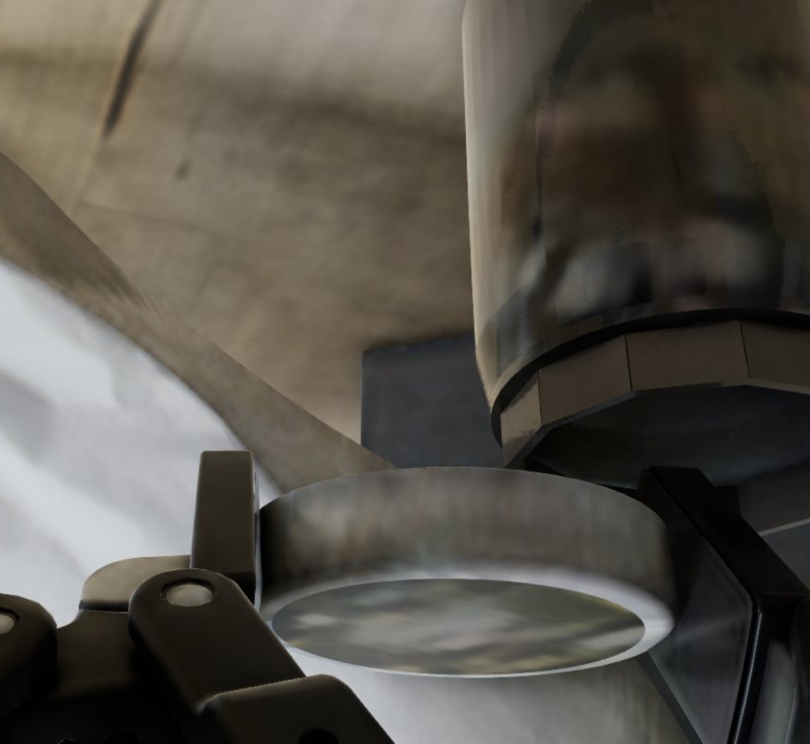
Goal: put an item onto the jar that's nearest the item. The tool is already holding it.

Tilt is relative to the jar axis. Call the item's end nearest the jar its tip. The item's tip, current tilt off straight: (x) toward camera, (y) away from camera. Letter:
x
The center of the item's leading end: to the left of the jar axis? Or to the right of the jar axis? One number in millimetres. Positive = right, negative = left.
-31.6
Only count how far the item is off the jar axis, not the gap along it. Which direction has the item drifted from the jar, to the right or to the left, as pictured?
It has drifted to the left.
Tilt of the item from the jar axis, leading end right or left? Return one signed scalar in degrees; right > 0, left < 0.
0.6
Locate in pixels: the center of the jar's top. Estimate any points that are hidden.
(695, 473)
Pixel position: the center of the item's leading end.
(449, 542)
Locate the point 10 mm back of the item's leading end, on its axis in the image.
(451, 617)
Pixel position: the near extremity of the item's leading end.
(420, 462)
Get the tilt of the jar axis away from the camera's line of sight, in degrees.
64.8°
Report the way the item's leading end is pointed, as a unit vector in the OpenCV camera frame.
[0.06, -0.89, 0.45]
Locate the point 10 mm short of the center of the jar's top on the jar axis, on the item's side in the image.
(706, 545)
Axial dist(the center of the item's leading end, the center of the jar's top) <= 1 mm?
no
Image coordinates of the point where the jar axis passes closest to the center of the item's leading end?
(705, 540)
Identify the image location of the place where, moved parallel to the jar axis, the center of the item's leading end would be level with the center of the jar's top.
(447, 477)
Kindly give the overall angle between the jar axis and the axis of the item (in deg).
3.8°
